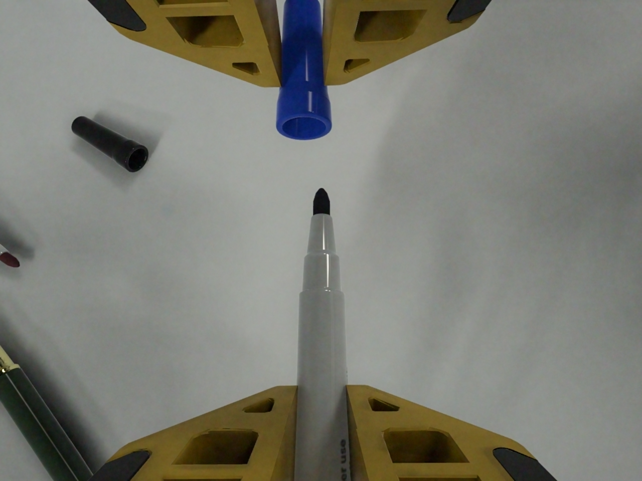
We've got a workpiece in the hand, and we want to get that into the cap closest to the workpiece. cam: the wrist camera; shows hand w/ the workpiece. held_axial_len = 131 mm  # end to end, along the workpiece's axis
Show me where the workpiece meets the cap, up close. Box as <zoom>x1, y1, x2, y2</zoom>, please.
<zoom>210, 90, 420, 300</zoom>
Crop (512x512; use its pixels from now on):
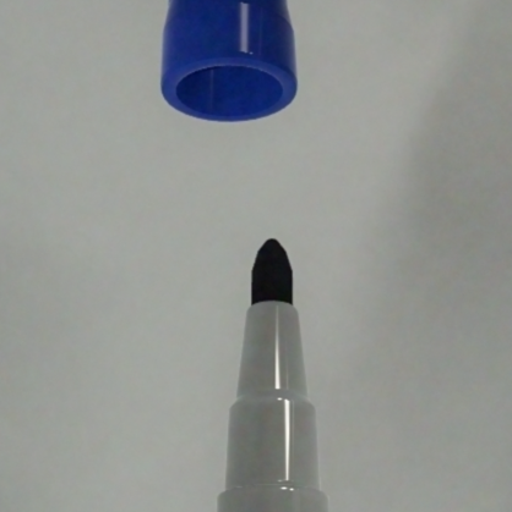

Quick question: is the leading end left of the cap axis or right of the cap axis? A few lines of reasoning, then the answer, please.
Leading end at (271, 240), cap at (229, 93)
Gap along the axis ≈ 11.6 mm
Pushed straight in, it lands at (269, 142)
Its miss has a component of 38.9 px right
Scale that way ≈ 9.32 px/mm
Offset = 38.9 / 9.32 = 4.2 mm
So: right

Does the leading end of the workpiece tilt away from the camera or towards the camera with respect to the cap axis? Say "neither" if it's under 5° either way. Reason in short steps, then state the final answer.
If it were straight, the workpiece would be seen about 71° from end-on
It's seen about 62° from end-on
Its back end leans 71 - 62 = 9° towards the camera, so its leading end points away from the camera
So: away

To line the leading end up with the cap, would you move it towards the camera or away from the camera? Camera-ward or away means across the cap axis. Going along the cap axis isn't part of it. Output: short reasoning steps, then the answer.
Leading end at (271, 240), cap at (229, 93)
Gap along the axis ≈ 11.6 mm
Pushed straight in, it lands at (269, 142)
Its miss has a component of 50.0 px away from the camera
Scale that way ≈ 4.18 px/mm
Offset = 50.0 / 4.18 = 12.0 mm
So: towards

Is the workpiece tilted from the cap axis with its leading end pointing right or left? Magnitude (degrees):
1° right
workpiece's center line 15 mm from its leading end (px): (272, 366)
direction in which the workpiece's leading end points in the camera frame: [0.00, -0.94, 0.35]
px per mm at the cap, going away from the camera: 4.7
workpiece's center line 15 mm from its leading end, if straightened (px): (275, 372)
